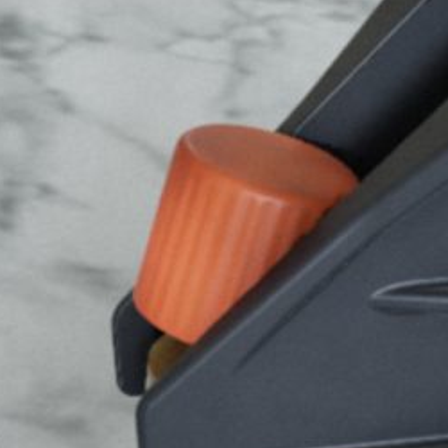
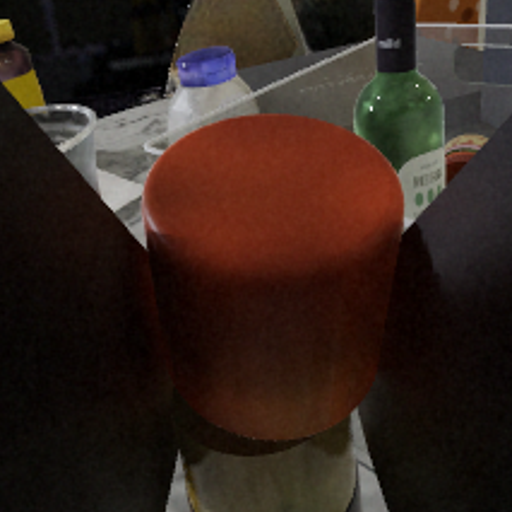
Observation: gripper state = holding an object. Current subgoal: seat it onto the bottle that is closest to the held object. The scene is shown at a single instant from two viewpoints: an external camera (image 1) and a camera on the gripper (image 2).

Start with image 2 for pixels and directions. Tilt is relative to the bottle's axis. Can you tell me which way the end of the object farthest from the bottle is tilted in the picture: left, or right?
Right
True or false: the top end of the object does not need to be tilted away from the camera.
False
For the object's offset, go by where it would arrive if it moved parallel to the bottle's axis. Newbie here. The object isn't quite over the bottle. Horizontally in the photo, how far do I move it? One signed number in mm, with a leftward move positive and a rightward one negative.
+2 mm
